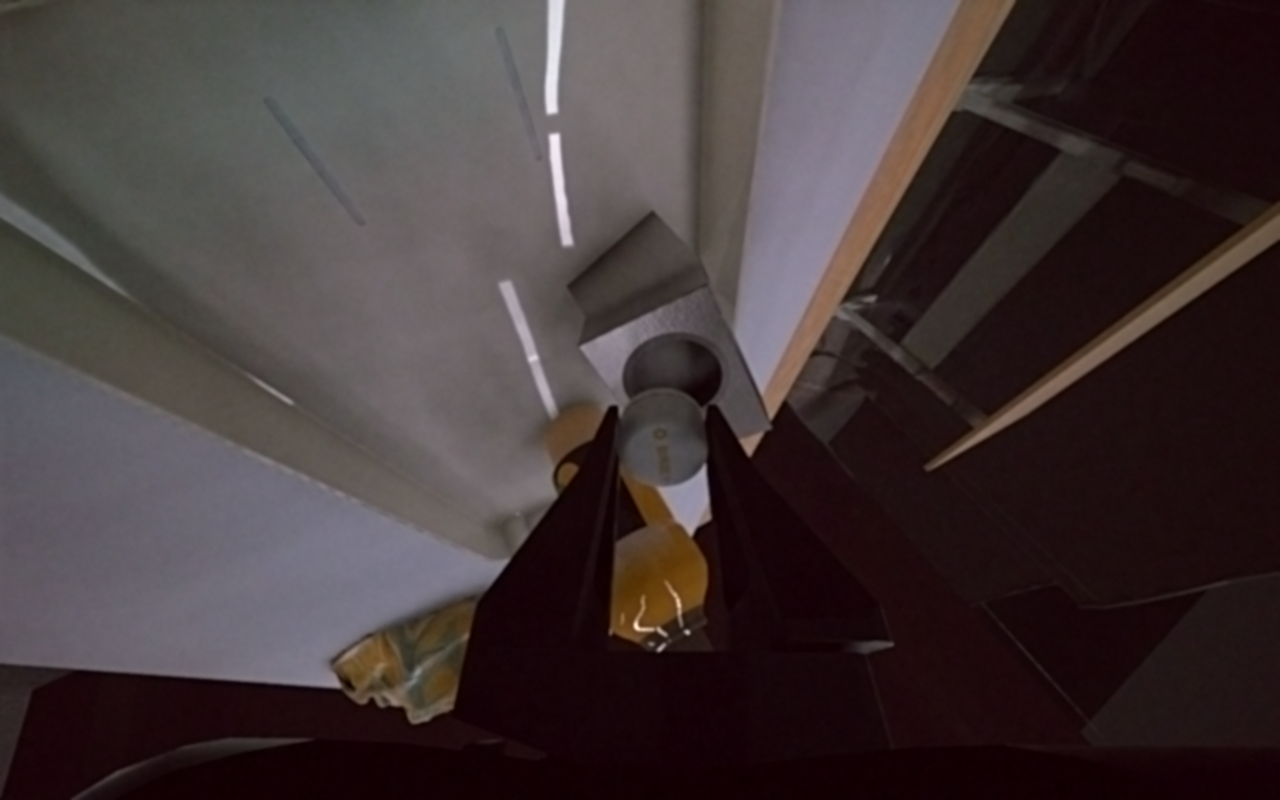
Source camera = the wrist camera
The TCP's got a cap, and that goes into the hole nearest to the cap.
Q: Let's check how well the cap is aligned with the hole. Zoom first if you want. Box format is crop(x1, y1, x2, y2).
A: crop(570, 310, 750, 490)
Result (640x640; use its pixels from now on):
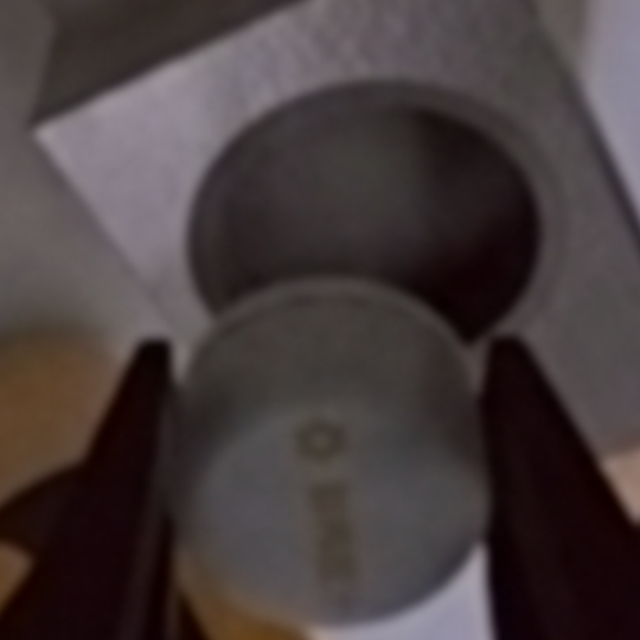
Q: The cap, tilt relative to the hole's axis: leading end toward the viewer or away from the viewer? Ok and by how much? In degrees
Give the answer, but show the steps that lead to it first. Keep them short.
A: Leading end at (325, 401)
10 mm back along its center line: (328, 461)
If it were straight, that would be at (327, 468)
The difference has a component of 7.0 px toward the viewer
At about 7.24 px/mm, that's 7.0 / 7.24 = 1.0 mm
Its tail end leans asin(1.0 / 10) = 6° that way, so its leading end points away from the viewer
So: 6° away
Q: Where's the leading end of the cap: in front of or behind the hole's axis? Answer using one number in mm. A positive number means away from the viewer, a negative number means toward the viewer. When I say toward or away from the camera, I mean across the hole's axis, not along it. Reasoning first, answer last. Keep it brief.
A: Leading end at (325, 401), hole at (375, 247)
Gap along the axis ≈ 16.4 mm
Pushed straight in, it lands at (323, 306)
Its miss has a component of 55.6 px away from the viewer
Scale that way ≈ 7.13 px/mm
Offset = 55.6 / 7.13 = 7.8 mm
So: 7.8
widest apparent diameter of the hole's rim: 332 px
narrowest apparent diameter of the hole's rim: 268 px
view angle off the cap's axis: 36°
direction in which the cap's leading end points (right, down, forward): [0.01, -0.54, 0.84]
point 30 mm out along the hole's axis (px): (389, 433)
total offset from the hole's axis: 10.0 mm
